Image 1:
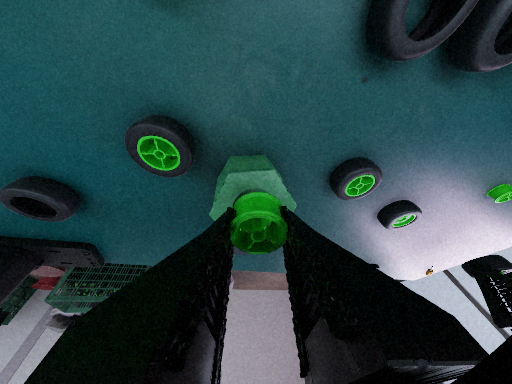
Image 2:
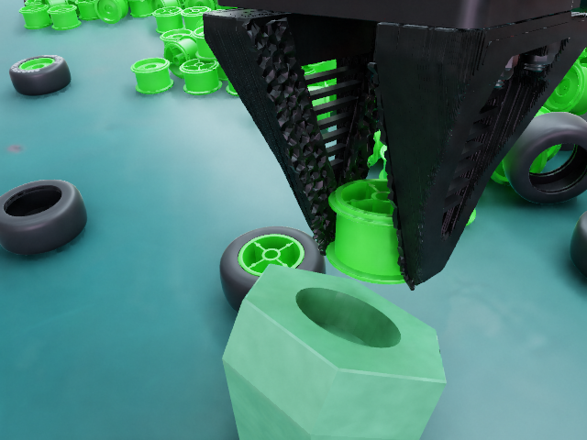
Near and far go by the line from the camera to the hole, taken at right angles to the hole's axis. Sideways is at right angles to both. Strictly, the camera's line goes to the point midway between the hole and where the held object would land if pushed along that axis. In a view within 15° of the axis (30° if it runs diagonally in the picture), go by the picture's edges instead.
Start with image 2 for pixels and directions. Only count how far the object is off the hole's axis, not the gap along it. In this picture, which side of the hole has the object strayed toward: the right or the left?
It has strayed toward the right.
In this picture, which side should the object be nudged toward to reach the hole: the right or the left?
It should be nudged toward the left.
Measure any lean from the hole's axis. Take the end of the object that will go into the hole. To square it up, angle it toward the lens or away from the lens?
Toward the lens
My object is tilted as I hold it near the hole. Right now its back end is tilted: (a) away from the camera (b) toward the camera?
b
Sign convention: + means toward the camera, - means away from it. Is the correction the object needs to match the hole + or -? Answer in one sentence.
The correction is +.
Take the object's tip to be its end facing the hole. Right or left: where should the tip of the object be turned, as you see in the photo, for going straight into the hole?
left
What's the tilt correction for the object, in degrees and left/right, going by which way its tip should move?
15° left
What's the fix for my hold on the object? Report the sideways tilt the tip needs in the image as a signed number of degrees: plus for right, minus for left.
-15°
